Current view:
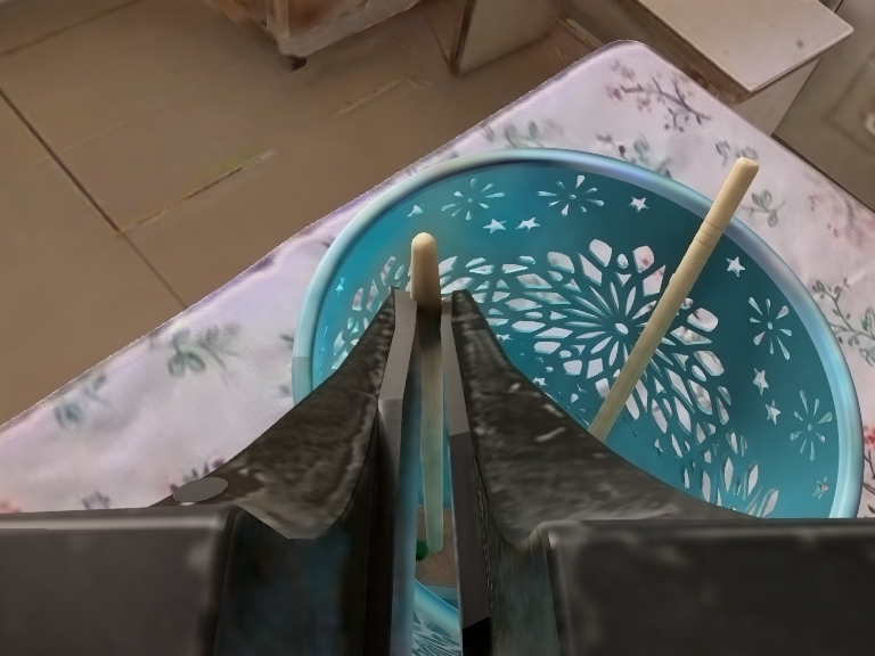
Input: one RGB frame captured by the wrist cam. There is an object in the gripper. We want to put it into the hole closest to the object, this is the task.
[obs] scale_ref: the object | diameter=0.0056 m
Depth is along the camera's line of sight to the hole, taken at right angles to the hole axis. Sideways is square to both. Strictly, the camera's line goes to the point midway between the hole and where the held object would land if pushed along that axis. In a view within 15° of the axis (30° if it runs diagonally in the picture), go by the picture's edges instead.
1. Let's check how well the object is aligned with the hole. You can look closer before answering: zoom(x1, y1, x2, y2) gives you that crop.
zoom(380, 490, 500, 610)
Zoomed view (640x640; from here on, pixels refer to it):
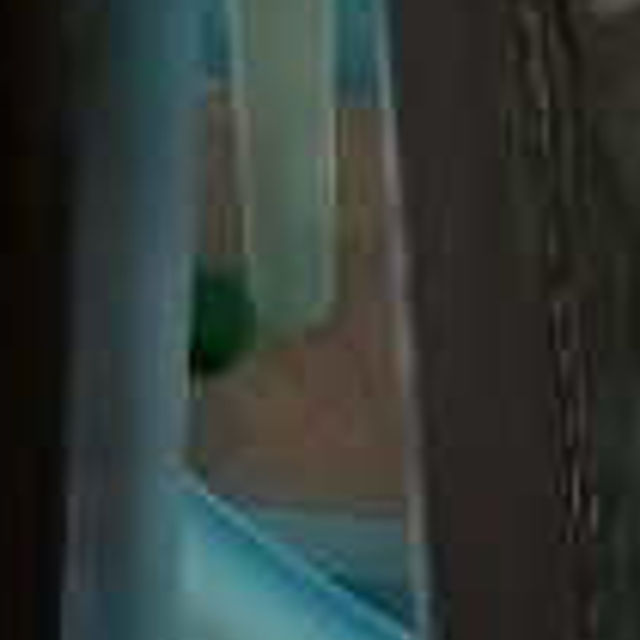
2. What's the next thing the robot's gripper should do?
Tilt the object's top 6° right and 5° to the far side, pivoting on its lower end. Shift the object 4.7 mm left and 2.7 mm to the near side. Then push it straight in.
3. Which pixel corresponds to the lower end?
[292, 293]
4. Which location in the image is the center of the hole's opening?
[202, 323]
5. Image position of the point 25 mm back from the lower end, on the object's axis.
[288, 196]
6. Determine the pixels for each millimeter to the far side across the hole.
14.6
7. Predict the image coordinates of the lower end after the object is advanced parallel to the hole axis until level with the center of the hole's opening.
[281, 316]
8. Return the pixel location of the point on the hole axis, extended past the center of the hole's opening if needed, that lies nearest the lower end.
[211, 300]
